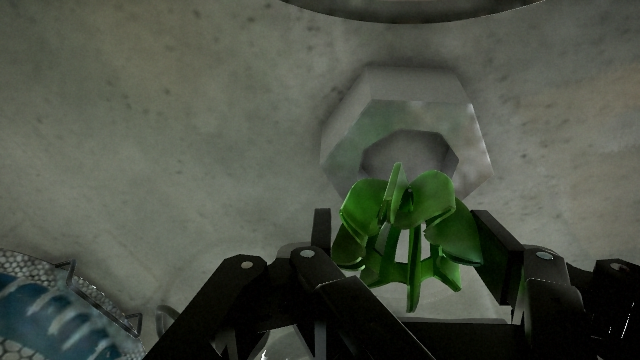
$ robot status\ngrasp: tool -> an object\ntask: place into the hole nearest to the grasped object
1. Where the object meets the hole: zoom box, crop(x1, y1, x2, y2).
crop(290, 80, 540, 330)
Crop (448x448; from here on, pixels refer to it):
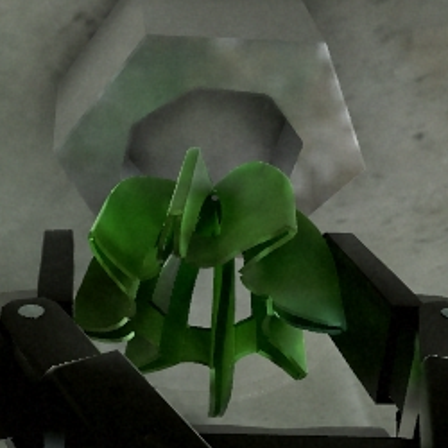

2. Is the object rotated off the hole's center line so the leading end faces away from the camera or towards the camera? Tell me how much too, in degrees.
Away, 10°

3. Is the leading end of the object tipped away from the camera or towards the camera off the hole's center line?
Away

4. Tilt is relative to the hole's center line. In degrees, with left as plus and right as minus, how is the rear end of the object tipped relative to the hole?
+11°

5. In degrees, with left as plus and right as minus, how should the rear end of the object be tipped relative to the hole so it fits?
-11°

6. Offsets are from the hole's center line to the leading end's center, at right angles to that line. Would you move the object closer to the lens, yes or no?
Yes

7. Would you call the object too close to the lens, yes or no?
No
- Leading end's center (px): (214, 197)
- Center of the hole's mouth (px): (209, 162)
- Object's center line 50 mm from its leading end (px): (196, 324)
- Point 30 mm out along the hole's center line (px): (224, 234)
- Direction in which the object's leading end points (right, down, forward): [0.27, -0.53, 0.80]
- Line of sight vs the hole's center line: 39°
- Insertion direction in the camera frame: [0.05, -0.63, 0.77]

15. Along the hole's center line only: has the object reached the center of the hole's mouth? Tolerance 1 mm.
No
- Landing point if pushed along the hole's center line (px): (208, 169)
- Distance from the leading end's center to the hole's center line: 2.5 mm
